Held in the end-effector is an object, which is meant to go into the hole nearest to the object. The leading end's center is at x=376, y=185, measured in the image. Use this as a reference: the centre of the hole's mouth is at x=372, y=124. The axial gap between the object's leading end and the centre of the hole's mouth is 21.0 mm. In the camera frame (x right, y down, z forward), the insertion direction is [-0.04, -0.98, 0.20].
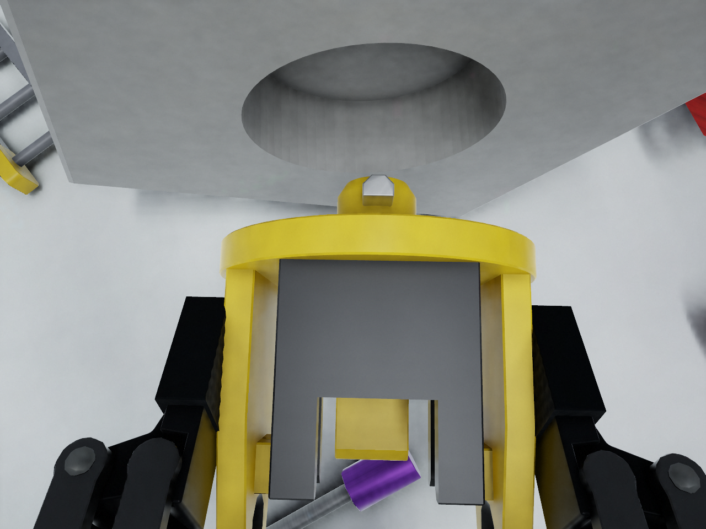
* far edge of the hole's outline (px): x=375, y=172
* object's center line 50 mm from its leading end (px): x=373, y=440
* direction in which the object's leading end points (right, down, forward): [0.02, -0.99, 0.17]
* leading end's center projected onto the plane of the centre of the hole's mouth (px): x=371, y=92
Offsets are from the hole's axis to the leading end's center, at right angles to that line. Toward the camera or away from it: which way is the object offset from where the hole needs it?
Toward
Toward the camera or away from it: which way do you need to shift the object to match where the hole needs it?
Away
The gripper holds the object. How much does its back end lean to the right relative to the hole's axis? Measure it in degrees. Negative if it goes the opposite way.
-4
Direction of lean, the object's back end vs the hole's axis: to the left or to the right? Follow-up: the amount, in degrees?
left, 4°
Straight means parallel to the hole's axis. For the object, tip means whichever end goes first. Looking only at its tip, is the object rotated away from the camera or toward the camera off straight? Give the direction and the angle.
Toward the camera, 2°
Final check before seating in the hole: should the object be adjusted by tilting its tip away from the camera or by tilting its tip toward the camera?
It should be adjusted by tilting its tip 2° away from the camera.
